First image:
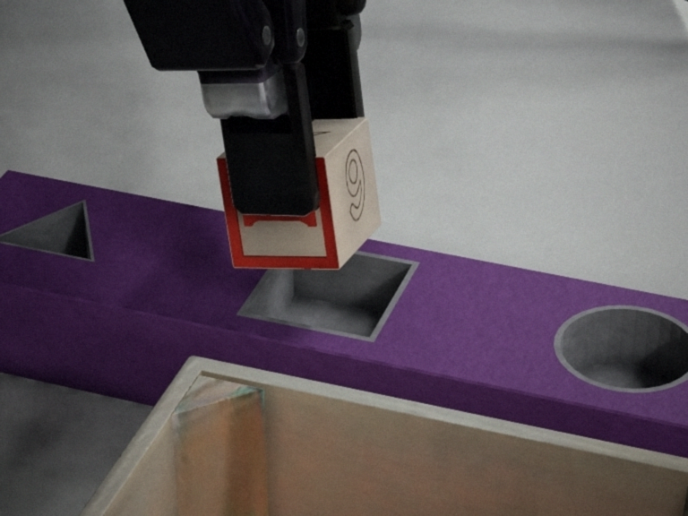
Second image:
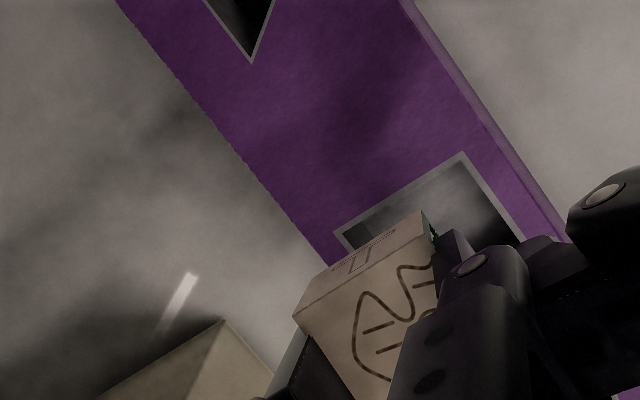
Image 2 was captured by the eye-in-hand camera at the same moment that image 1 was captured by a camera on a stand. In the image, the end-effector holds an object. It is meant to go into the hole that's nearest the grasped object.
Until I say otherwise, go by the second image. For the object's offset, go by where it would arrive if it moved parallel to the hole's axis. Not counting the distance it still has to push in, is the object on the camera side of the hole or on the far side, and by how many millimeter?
On the far side, 3.0 mm.
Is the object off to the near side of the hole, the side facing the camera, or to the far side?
far
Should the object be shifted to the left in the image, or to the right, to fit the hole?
It should be shifted to the right.
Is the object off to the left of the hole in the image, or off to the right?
It's off to the left.
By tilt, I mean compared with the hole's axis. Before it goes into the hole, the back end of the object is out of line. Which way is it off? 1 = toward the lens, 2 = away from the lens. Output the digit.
1
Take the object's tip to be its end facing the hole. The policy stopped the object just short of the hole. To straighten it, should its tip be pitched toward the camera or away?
Its tip should be pitched toward the camera.
